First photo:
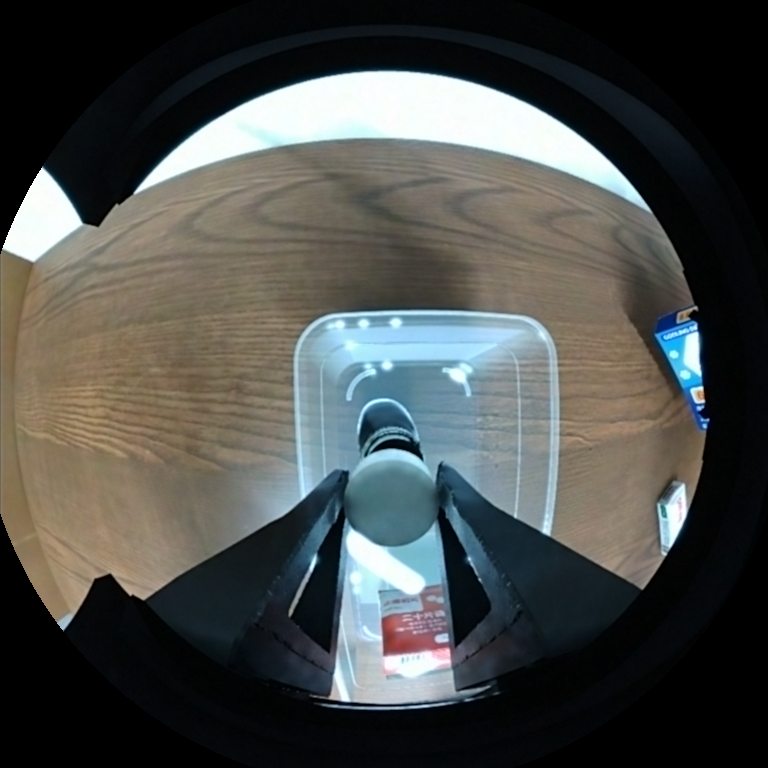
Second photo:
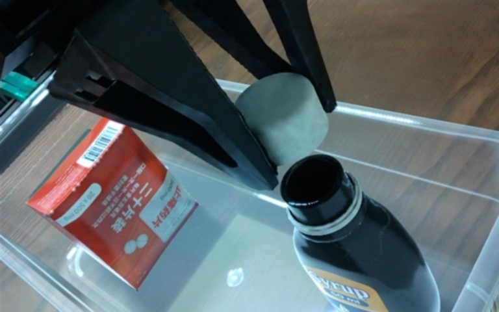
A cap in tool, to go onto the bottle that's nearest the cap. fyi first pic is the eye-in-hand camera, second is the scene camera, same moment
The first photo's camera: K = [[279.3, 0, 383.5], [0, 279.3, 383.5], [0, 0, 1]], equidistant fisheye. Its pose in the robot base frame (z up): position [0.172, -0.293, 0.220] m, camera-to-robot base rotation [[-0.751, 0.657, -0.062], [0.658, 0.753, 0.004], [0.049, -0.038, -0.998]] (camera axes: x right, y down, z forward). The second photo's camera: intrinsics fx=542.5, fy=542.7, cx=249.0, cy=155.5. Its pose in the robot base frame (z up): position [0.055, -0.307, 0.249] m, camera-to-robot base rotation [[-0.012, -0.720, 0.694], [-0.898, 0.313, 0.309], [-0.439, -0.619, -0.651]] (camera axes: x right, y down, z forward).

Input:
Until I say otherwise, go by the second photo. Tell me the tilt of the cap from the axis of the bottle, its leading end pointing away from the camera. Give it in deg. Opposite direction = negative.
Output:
-1
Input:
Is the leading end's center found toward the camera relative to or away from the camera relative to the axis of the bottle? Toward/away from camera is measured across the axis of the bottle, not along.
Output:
Away
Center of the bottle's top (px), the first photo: (395, 467)
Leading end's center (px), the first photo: (391, 490)
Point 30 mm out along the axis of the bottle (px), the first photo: (404, 491)
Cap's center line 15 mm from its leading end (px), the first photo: (391, 506)
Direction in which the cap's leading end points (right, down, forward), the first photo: [0.03, 0.05, 1.00]
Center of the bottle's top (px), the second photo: (310, 179)
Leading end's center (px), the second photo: (286, 134)
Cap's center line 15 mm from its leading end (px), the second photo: (270, 102)
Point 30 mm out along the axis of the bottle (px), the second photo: (276, 124)
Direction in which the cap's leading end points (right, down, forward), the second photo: [0.39, 0.67, 0.63]
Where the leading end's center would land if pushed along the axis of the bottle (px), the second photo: (308, 170)
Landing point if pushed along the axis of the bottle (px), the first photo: (387, 474)
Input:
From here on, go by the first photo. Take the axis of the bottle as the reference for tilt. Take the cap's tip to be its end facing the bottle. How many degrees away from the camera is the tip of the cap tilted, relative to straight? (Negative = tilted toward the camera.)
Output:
2°
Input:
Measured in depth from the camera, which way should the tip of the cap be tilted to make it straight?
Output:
Toward the camera
